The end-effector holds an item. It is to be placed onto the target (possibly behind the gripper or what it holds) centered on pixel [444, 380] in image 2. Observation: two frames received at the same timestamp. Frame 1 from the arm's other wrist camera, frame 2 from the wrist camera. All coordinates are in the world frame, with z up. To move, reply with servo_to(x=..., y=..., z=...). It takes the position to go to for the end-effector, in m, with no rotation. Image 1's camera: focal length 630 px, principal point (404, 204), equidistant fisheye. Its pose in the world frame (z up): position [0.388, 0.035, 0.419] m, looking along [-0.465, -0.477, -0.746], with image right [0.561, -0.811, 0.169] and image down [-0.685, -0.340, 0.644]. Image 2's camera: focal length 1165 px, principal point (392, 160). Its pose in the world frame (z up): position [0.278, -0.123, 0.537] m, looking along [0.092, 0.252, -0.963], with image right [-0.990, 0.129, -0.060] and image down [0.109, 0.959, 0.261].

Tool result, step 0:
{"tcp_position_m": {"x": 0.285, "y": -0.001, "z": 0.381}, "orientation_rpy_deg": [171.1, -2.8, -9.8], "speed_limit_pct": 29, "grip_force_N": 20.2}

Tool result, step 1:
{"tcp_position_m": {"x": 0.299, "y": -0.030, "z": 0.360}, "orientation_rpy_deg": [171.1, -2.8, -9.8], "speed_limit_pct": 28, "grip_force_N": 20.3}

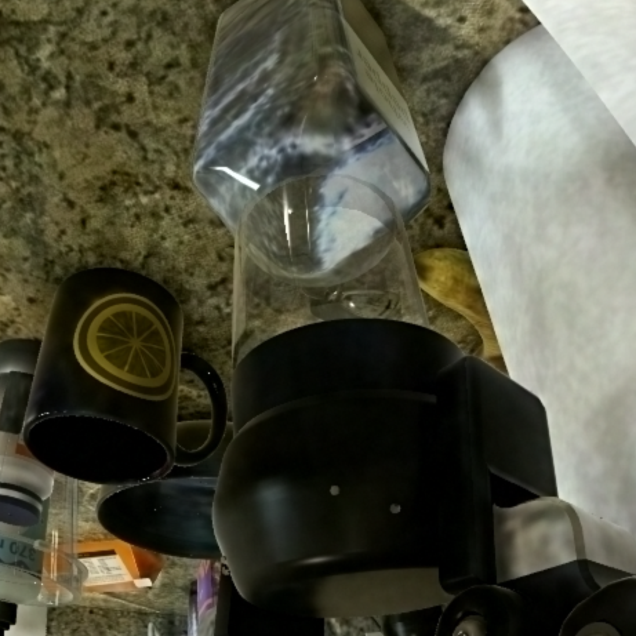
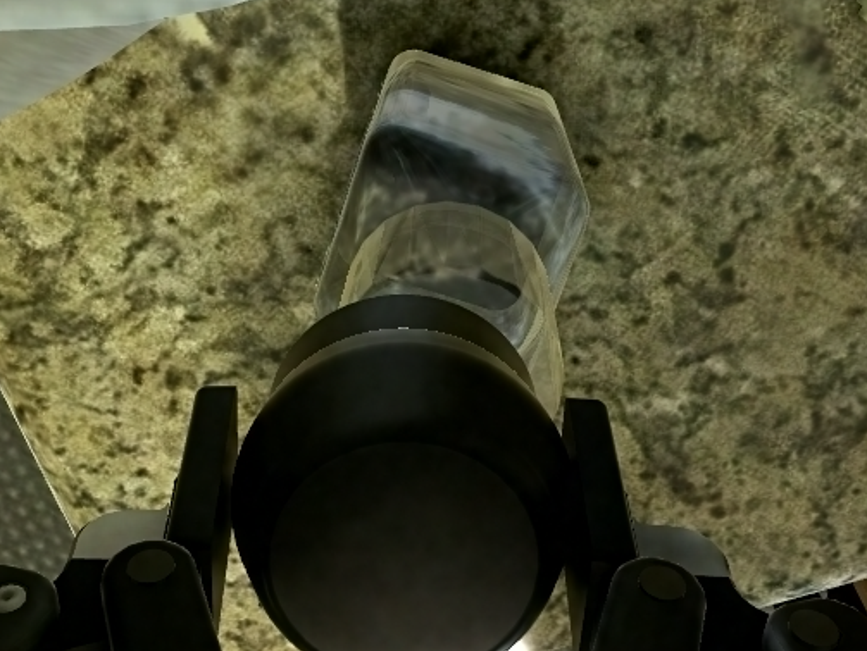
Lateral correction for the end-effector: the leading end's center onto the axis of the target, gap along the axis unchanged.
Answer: servo_to(x=0.292, y=-0.031, z=0.360)
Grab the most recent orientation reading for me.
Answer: [171.1, -2.8, -9.8]
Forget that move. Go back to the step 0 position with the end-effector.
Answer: servo_to(x=0.285, y=-0.001, z=0.381)
